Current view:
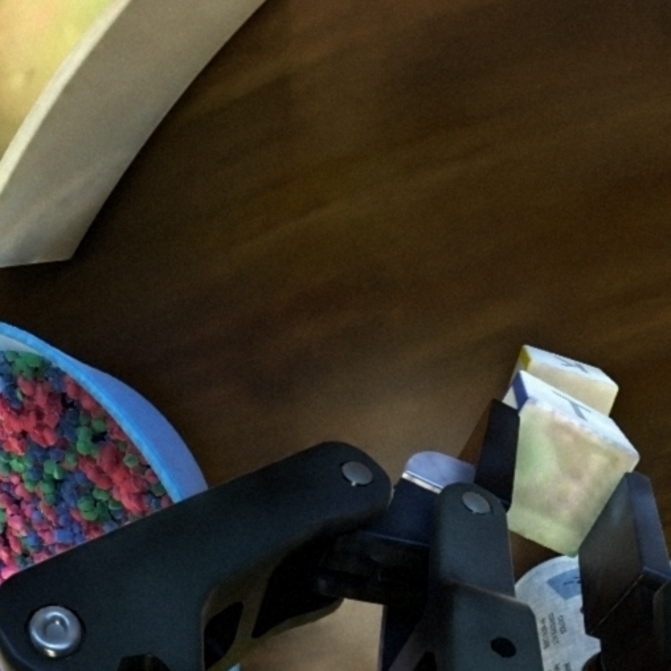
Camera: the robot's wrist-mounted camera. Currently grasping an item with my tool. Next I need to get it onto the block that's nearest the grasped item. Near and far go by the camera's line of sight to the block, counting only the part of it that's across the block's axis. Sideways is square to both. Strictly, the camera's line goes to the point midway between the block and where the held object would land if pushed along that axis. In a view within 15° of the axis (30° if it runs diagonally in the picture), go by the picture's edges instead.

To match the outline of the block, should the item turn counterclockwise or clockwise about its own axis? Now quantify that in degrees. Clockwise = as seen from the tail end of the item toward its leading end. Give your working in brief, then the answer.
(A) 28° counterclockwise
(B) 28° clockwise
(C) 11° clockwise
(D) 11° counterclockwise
Across its leading end, its midline runs from (512, 486) to (567, 394)
Matched to the block, that would run from (522, 489) to (557, 390)
So it's rolled about 11° clockwise
So: D
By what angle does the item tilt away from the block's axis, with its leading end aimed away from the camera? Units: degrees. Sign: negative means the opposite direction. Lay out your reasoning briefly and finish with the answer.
If it were straight, the item would be seen about 19° from end-on
It's seen about 19° from end-on
Its tail end leans 19 - 19 = 0°
So: 0
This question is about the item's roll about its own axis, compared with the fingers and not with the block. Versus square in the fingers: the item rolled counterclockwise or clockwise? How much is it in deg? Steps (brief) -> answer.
Across its leading end, its midline runs from (512, 486) to (567, 394)
Square in the fingers, that would run from (513, 486) to (566, 393)
So it's rolled about 1° clockwise
So: Clockwise, 1°
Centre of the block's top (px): (560, 416)
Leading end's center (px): (539, 440)
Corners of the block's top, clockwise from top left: (530, 357), (620, 386), (588, 472), (499, 447)
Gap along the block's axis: 21.9 mm
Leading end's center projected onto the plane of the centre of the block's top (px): (531, 419)
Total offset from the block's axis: 9.1 mm
